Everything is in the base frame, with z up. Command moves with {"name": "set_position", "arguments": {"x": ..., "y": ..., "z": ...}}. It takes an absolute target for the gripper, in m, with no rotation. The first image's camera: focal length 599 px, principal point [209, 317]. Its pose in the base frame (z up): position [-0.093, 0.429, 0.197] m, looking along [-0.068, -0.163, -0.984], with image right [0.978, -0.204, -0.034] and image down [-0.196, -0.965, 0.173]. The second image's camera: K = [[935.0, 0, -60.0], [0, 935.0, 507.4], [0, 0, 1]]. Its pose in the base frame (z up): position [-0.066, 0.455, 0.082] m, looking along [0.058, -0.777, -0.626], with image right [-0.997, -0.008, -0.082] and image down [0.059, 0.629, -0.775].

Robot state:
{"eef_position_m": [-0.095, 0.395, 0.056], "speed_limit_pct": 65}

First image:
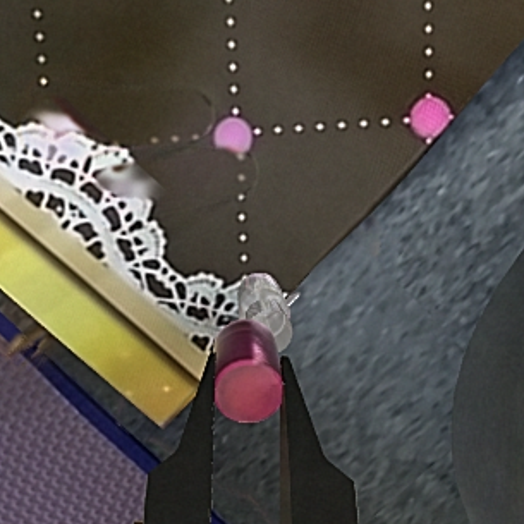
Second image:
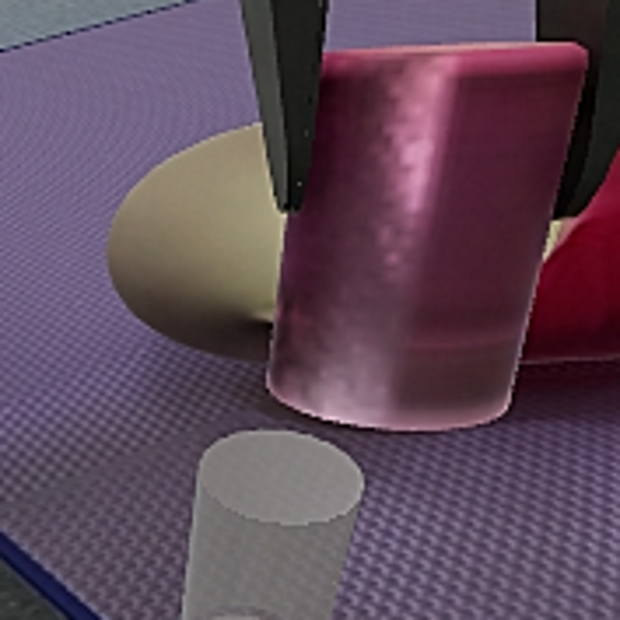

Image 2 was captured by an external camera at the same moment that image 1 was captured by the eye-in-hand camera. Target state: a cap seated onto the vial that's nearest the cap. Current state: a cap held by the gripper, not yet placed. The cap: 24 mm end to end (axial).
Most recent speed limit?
65%
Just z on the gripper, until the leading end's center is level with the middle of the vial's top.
{"name": "set_position", "arguments": {"x": -0.095, "y": 0.395, "z": 0.050}}
